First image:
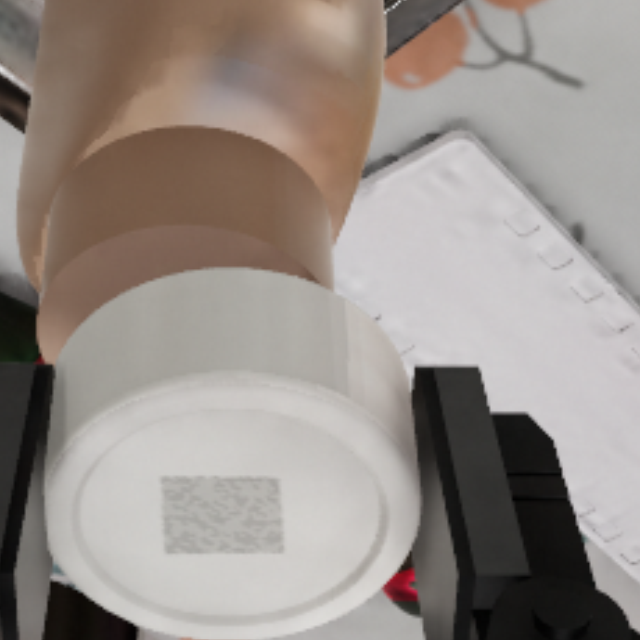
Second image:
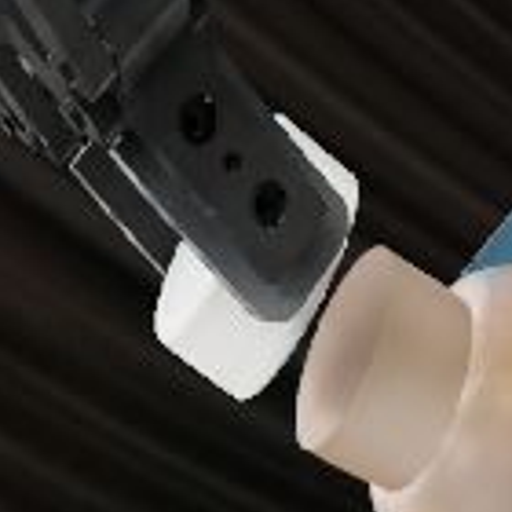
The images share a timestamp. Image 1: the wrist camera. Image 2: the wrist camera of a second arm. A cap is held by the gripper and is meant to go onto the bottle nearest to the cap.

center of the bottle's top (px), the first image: (187, 336)
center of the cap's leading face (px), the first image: (229, 405)
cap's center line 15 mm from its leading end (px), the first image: (230, 502)
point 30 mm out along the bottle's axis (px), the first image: (180, 535)
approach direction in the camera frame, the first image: [0.01, -0.66, 0.75]
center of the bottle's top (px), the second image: (341, 345)
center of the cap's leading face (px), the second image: (292, 284)
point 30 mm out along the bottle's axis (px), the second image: (204, 259)
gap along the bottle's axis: 14.4 mm
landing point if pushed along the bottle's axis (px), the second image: (357, 326)
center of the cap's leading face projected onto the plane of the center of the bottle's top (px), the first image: (229, 315)
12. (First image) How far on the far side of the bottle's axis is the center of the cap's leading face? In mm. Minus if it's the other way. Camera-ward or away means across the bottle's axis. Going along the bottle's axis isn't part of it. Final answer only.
-3.8
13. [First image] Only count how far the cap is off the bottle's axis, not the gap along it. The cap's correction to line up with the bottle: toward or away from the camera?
Away
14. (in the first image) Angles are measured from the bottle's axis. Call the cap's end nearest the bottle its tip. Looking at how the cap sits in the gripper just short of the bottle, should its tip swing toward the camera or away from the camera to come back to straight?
Its tip should swing 5° toward the camera.
